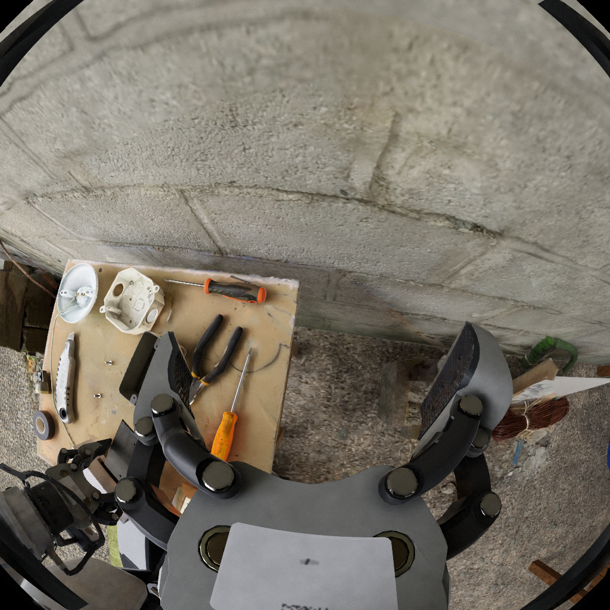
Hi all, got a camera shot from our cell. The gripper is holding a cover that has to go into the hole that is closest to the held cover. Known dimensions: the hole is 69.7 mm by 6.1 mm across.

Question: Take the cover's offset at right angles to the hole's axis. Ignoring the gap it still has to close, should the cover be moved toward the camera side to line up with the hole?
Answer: No
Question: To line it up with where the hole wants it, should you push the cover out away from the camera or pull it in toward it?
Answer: Push out
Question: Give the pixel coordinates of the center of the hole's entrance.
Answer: (115,479)
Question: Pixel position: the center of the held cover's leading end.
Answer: (118,480)
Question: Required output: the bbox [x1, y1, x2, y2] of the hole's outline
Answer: [99, 460, 132, 497]
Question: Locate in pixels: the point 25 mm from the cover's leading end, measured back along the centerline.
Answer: (122,472)
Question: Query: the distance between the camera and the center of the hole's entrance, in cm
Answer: 47.7 cm
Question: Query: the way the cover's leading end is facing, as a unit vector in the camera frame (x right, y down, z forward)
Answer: [-0.59, 0.80, 0.09]
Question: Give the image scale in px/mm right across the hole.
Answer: 0.7
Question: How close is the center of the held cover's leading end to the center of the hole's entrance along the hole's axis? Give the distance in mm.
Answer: Unclear at this size: probably 0 to 39 mm. A closer look would settle it.
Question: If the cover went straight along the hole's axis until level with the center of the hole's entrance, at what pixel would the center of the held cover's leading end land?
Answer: (117,482)
